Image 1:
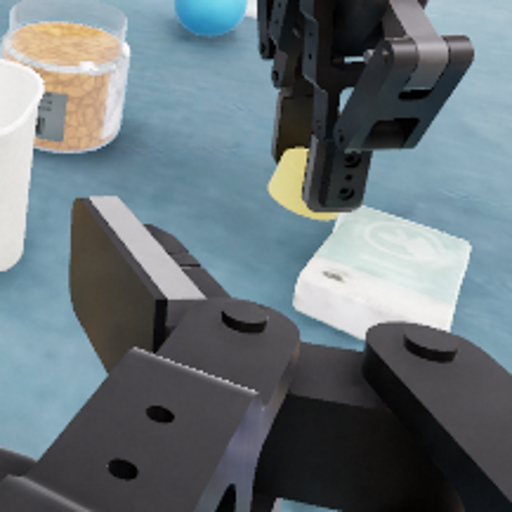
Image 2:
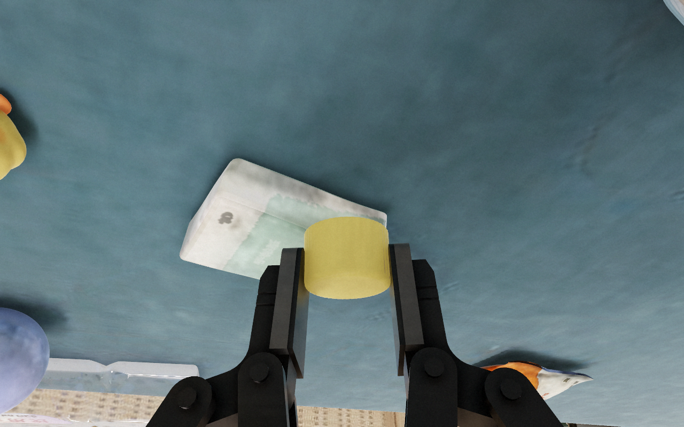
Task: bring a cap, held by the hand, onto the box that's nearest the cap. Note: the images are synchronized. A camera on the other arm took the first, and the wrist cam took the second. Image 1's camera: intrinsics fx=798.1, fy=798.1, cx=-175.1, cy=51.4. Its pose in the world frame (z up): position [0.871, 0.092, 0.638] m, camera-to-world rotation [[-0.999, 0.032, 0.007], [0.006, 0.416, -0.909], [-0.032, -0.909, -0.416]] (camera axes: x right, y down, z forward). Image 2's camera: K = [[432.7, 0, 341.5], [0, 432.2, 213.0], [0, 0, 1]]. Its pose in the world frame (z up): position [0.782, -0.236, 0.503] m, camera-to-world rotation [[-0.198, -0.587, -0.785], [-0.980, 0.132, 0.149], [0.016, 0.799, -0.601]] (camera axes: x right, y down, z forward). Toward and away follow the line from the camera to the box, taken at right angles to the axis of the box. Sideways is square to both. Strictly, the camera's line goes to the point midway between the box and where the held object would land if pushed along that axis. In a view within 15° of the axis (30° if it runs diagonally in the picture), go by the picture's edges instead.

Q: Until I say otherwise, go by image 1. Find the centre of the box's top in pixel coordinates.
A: (390, 257)
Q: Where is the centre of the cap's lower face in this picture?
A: (302, 200)
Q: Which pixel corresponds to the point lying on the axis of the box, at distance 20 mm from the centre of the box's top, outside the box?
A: (402, 218)
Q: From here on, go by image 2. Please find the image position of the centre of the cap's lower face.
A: (346, 234)
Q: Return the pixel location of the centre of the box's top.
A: (280, 257)
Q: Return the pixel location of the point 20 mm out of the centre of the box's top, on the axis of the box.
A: (277, 301)
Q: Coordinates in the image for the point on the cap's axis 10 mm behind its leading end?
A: (346, 260)
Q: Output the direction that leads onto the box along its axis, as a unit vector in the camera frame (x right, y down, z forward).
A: [-0.02, -0.80, 0.60]
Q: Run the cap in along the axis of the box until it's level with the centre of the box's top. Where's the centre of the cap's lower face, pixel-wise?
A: (345, 217)
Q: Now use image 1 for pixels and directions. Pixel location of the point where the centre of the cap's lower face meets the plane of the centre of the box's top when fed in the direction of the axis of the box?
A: (299, 213)
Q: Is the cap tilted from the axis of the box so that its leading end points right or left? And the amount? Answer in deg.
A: 9° left
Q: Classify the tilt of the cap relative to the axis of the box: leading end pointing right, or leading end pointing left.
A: left
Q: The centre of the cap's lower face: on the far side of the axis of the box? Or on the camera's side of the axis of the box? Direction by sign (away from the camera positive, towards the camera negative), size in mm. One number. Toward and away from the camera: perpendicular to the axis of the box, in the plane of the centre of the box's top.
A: 11.9
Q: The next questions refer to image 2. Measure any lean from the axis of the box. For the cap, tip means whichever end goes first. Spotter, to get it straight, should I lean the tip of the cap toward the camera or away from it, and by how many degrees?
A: Away from the camera, 10°
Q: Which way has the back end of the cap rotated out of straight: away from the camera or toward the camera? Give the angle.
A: Away from the camera, 10°
